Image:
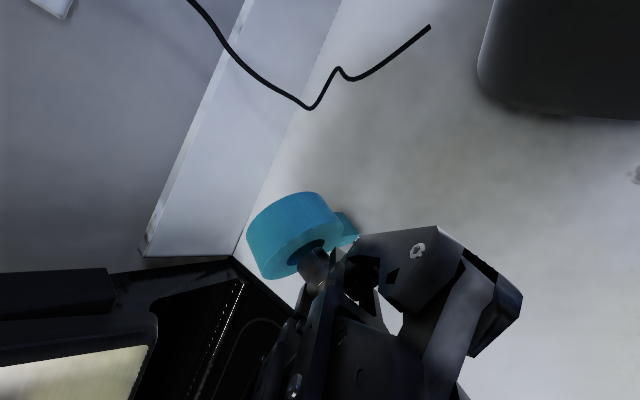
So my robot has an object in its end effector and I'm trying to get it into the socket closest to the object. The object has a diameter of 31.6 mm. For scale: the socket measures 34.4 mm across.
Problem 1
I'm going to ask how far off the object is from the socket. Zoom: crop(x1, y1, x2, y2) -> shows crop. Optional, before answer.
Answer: crop(260, 210, 360, 310)
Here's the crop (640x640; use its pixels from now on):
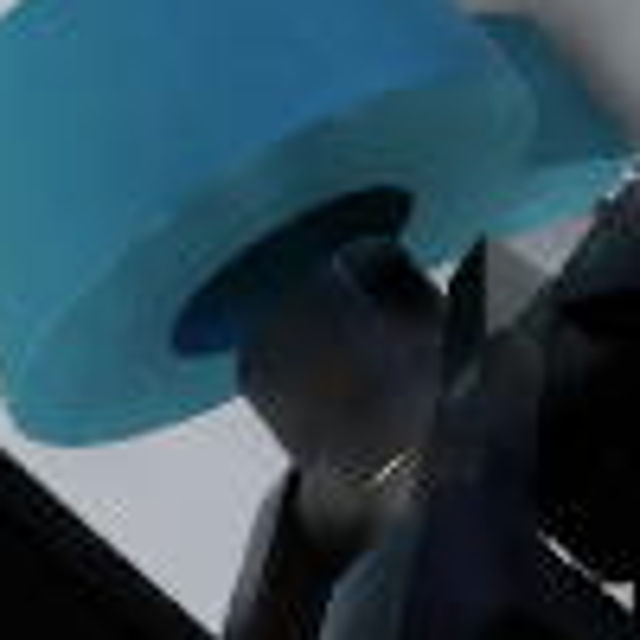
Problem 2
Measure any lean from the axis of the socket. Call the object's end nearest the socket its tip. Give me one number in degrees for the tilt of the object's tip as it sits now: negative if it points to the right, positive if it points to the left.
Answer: +8°
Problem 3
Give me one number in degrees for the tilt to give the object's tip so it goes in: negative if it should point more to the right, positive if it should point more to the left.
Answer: -8°
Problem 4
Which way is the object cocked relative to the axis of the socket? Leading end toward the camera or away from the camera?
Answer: away
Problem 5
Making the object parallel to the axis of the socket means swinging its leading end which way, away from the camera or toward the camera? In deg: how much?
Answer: toward, 4°
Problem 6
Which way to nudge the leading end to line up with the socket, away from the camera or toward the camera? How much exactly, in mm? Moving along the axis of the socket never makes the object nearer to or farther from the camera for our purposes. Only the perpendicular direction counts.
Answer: Can't tell exactly from this view: probably between 9.0 mm toward and 2.0 mm away. A closer look or another angle would help.
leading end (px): [316, 309]
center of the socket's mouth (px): [296, 273]
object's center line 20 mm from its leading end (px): [421, 437]
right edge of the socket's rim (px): [413, 198]
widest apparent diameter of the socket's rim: 283 px
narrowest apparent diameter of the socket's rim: 90 px
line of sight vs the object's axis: 69°
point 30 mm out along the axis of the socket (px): [426, 493]
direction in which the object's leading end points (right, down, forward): [-0.63, -0.58, 0.51]
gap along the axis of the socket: 5.2 mm
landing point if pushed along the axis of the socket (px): [295, 274]
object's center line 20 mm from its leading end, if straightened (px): [403, 456]
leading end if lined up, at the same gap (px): [317, 308]
